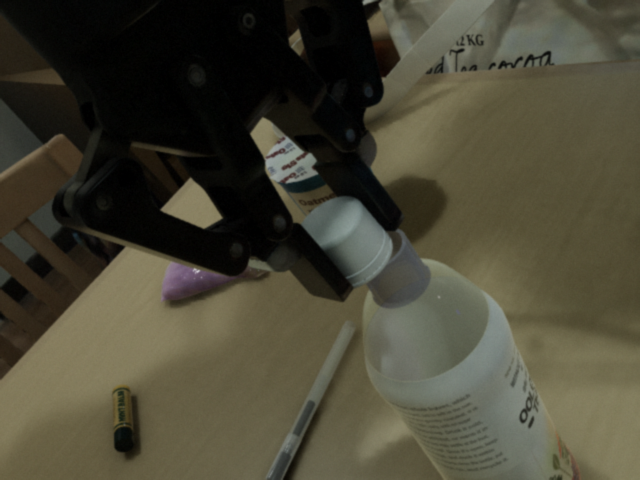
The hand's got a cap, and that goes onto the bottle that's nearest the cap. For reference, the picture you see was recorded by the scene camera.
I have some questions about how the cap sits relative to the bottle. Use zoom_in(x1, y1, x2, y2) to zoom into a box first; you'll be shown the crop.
zoom_in(280, 200, 420, 340)
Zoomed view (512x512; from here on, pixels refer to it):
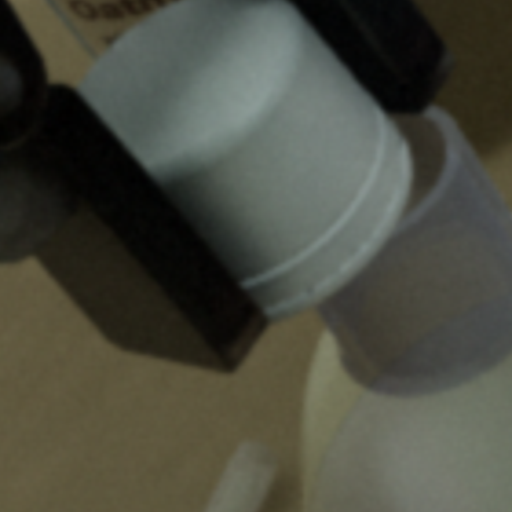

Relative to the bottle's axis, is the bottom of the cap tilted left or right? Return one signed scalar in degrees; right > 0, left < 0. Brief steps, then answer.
Bottom at (290, 220)
20 mm back along its center line: (198, 98)
If it were straight, that would be at (208, 92)
The difference has a component of 12.5 px left
At about 9.45 px/mm, that's 12.5 / 9.45 = 1.3 mm
Its top leans asin(1.3 / 20) = 4° that way, so its bottom points right
So: 4

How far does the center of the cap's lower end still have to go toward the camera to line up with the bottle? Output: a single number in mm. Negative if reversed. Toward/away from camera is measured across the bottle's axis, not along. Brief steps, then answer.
Bottom at (290, 220), bottle at (356, 177)
Gap along the axis ≈ 1.8 mm
Pushed straight on, it lands at (296, 231)
Its miss has a component of 14.9 px toward the camera
Scale that way ≈ 5.43 px/mm
Offset = 14.9 / 5.43 = 2.7 mm
So: -2.7

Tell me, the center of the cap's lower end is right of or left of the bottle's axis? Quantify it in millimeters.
left, 8.8 mm

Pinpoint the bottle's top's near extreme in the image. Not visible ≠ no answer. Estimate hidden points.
(394, 236)

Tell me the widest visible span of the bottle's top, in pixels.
223 px

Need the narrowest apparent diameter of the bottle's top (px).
133 px

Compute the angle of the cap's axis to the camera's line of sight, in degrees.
54 degrees

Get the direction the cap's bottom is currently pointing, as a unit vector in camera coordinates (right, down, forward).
[0.52, 0.66, 0.54]
